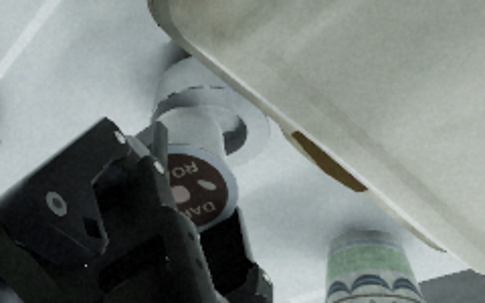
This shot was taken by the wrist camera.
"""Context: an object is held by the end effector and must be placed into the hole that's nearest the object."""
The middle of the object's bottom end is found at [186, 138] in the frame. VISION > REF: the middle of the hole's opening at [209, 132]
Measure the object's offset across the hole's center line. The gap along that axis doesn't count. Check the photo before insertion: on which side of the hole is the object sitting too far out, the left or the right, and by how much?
The left, 11 mm
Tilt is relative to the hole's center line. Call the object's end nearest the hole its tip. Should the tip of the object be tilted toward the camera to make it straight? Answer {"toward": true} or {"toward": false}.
{"toward": true}
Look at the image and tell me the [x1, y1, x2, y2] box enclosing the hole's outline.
[171, 105, 247, 157]
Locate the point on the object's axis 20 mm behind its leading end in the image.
[183, 160]
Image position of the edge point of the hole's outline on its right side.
[247, 137]
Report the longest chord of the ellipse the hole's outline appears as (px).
77
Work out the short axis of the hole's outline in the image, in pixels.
52
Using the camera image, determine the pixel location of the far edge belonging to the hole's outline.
[205, 157]
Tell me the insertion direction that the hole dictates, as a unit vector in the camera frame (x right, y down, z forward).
[0.12, -0.77, 0.63]
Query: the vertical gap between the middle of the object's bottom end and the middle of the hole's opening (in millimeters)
6
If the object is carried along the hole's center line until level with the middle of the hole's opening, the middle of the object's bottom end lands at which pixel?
[187, 130]
